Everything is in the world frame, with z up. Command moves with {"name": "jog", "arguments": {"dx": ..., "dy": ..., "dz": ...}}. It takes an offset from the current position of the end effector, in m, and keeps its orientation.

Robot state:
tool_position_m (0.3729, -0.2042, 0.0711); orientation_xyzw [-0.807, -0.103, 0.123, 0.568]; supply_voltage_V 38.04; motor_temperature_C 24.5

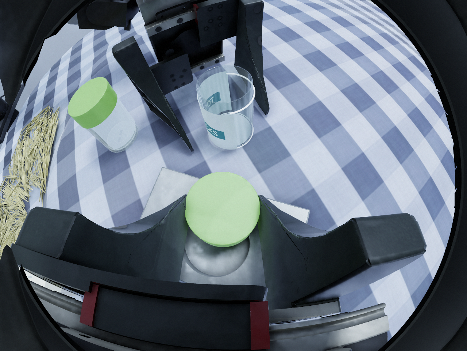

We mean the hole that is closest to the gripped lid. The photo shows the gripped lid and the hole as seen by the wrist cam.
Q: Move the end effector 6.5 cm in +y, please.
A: {"name": "jog", "arguments": {"dx": 0.0000, "dy": 0.0650, "dz": 0.0000}}
